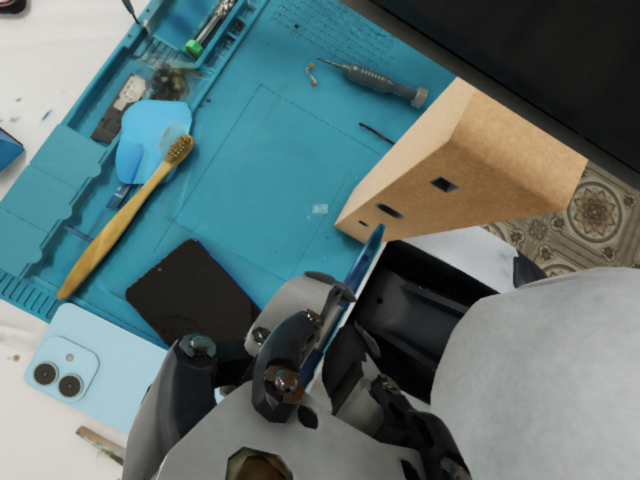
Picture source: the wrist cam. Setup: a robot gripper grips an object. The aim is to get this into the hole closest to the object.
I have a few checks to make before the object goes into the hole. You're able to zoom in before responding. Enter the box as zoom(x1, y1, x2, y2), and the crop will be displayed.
zoom(320, 180, 430, 290)
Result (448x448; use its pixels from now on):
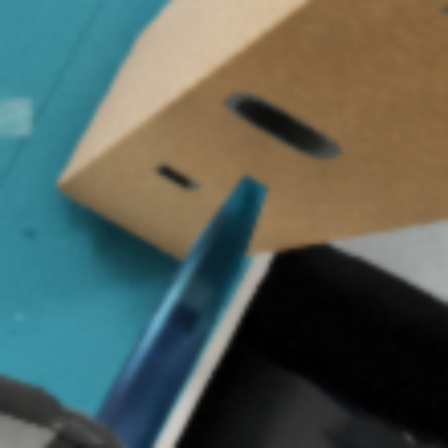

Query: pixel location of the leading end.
(256, 181)

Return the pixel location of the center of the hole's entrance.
(282, 126)

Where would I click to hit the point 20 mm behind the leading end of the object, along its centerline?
(184, 316)

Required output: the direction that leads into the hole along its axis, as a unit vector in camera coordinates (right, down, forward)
[0.48, -0.87, 0.12]

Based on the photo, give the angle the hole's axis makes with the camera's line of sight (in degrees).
71

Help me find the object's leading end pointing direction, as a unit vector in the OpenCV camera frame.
[0.48, -0.87, 0.09]

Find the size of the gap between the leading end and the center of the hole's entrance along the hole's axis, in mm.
7.3

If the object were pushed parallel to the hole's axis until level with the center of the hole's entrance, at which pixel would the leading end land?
(281, 134)

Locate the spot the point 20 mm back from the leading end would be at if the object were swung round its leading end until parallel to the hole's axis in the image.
(185, 315)
